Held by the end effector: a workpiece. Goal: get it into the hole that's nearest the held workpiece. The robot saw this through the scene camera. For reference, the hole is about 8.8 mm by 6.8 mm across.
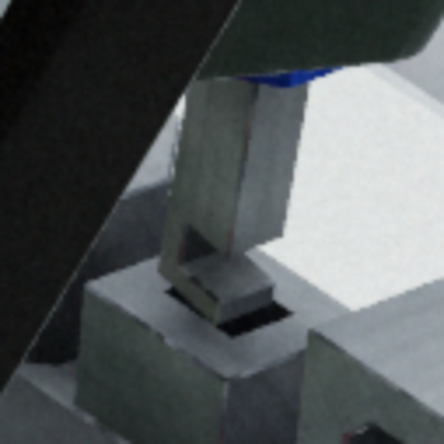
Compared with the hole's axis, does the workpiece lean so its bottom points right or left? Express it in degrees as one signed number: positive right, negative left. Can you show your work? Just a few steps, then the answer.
Bottom at (214, 289)
20 mm back along its center line: (247, 90)
If it were straight, that would be at (233, 71)
The difference has a component of 15.5 px right
At about 12.77 px/mm, that's 15.5 / 12.77 = 1.2 mm
Its upper end leans asin(1.2 / 20) = 3° that way, so its bottom points left
Final answer: -3

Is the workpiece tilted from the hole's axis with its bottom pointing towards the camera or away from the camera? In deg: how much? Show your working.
If it were straight, the workpiece would be seen about 59° from end-on
It's seen about 52° from end-on
Its upper end leans 59 - 52 = 7° towards the camera, so its bottom points away from the camera
Final answer: away, 7 degrees

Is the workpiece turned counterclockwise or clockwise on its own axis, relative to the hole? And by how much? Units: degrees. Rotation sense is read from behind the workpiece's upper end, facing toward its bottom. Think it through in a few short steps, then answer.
Across its bottom, its midline runs from (184, 300) to (243, 278)
Matched to the hole, that would run from (185, 301) to (242, 277)
So it's rolled about 2° clockwise
Final answer: clockwise, 2 degrees

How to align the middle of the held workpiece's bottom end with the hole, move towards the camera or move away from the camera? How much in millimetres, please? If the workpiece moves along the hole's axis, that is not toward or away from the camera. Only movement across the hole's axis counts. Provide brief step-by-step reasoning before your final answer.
Bottom at (214, 289), hole at (228, 302)
Gap along the axis ≈ 3.1 mm
Pushed straight in, it lands at (211, 321)
Its miss has a component of 20.4 px towards the camera
Scale that way ≈ 6.42 px/mm
Offset = 20.4 / 6.42 = 3.2 mm
Final answer: away, 3.2 mm

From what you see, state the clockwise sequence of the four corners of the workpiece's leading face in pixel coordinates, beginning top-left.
(154, 272), (213, 250), (273, 305), (215, 328)

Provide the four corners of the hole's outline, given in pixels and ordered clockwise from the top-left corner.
(161, 291), (225, 267), (296, 314), (232, 338)

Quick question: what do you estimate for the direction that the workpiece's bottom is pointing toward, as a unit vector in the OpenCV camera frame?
[-0.16, 0.76, 0.63]

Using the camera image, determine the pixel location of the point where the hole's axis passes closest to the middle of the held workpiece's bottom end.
(231, 270)
